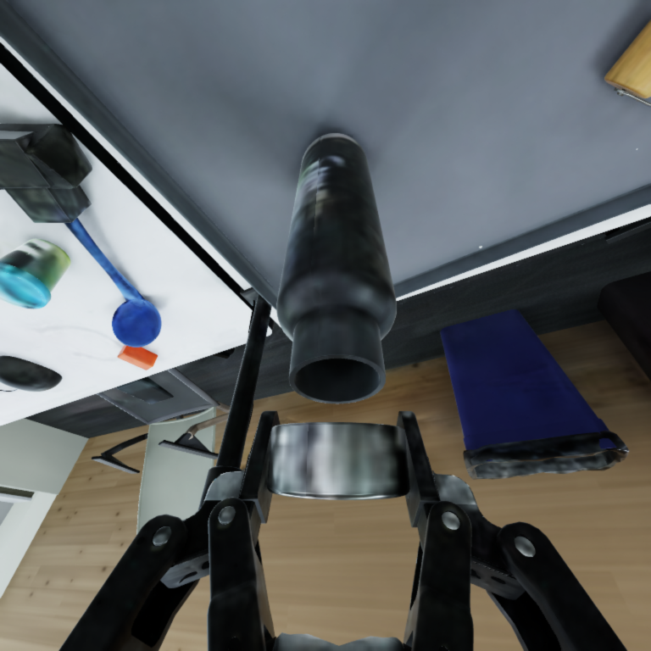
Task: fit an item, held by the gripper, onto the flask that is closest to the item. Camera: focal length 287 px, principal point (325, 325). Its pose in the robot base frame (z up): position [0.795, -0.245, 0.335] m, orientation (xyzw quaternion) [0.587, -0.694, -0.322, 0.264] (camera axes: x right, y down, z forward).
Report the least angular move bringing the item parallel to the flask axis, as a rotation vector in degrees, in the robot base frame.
[3, 16, 0]
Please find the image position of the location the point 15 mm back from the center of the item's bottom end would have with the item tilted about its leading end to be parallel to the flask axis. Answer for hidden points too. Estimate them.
(338, 466)
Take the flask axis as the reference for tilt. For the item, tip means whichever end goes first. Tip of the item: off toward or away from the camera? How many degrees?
Toward, 16°
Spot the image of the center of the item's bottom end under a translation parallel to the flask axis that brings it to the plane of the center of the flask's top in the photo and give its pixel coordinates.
(336, 379)
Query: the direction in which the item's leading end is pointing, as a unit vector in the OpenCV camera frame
[0.01, -0.91, 0.41]
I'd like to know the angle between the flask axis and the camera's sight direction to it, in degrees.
61
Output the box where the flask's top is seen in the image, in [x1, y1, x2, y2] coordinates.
[288, 354, 386, 404]
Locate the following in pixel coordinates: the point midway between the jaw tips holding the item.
(337, 416)
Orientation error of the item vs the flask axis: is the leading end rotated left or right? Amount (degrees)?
1° right
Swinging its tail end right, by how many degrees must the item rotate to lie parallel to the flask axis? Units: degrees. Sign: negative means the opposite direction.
1
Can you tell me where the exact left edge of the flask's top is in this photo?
(288, 383)
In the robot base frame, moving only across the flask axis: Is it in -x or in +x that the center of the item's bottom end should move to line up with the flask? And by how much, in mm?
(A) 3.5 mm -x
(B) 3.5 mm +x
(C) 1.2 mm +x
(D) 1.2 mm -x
A
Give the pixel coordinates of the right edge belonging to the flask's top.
(386, 382)
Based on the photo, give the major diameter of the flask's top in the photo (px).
97
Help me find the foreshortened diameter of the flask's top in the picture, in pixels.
49
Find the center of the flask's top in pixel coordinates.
(337, 382)
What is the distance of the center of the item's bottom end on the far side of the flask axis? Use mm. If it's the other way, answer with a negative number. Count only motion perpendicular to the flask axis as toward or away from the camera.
-3.5
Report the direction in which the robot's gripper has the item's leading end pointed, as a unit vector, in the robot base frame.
[0.28, -0.05, -0.96]
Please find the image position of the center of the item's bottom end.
(337, 428)
